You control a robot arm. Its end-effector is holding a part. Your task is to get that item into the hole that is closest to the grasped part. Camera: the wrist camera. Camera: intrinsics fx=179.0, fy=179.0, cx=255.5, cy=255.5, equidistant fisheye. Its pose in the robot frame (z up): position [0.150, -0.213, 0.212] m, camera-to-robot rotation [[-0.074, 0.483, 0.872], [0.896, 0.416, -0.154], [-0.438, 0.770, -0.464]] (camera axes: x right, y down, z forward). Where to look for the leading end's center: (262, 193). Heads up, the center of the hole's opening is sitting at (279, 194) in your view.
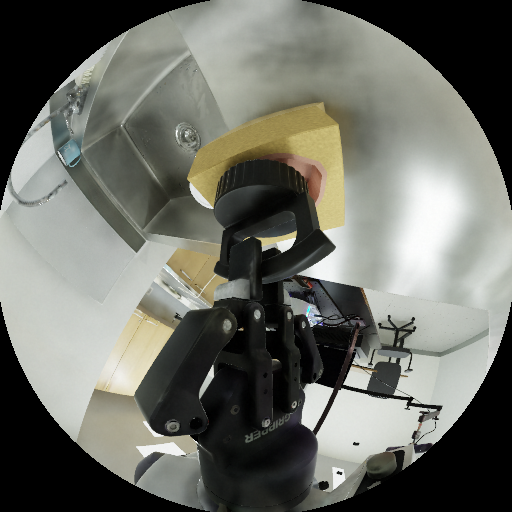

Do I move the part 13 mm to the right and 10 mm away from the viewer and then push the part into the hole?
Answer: No. Swing the part's tail end 6° to the right and 8° toward the viewer, pivoting on its leading end. Then make that move, and guide it straight in.
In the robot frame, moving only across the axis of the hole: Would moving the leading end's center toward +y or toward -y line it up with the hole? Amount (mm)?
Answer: 13 mm +y
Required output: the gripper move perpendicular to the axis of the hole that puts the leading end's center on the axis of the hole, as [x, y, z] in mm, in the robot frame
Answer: [6.7, 12.9, -7.1]
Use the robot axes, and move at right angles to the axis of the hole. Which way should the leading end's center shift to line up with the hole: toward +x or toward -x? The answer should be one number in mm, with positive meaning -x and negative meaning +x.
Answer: -7
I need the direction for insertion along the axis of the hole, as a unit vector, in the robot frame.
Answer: [0.00, -0.48, -0.88]
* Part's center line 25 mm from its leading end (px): (262, 221)
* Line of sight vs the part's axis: 50°
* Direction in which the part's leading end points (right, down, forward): [0.03, -0.94, 0.34]
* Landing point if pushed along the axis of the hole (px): (262, 187)
